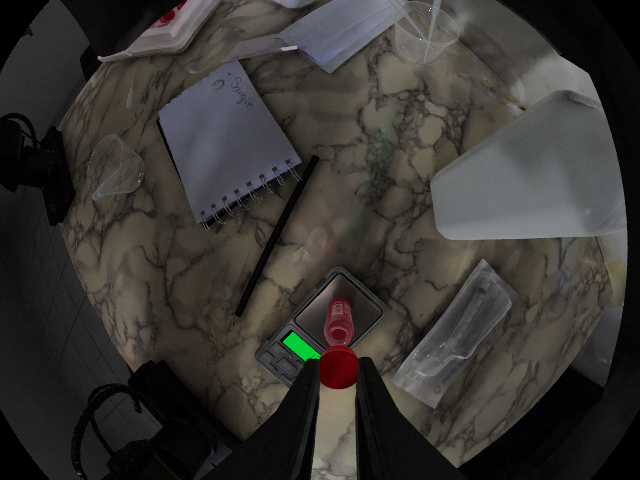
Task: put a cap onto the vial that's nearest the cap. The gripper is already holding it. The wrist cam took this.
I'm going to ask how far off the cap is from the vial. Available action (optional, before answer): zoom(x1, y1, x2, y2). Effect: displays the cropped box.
zoom(280, 280, 400, 400)
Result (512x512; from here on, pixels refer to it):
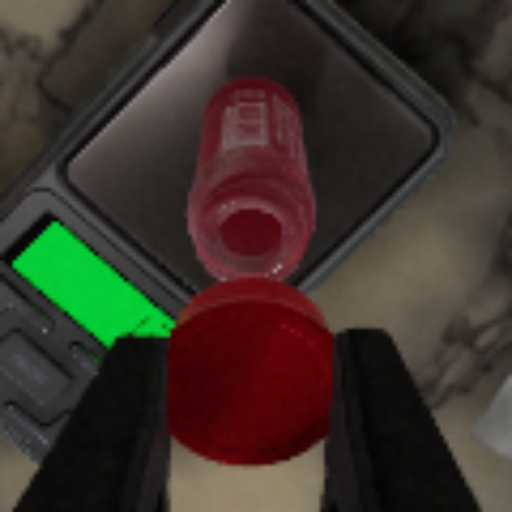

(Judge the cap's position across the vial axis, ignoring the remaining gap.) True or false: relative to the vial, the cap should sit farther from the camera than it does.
True

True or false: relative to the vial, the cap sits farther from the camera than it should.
False

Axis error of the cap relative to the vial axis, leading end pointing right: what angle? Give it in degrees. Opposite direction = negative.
0

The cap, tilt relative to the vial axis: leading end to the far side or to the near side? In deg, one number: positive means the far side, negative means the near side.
1
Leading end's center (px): (250, 347)
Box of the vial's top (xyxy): [194, 188, 307, 290]
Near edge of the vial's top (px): (251, 187)
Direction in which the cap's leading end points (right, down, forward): [0.08, 0.02, 1.00]
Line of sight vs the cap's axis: 27°
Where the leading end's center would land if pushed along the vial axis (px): (251, 207)
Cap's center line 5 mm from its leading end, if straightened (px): (249, 371)
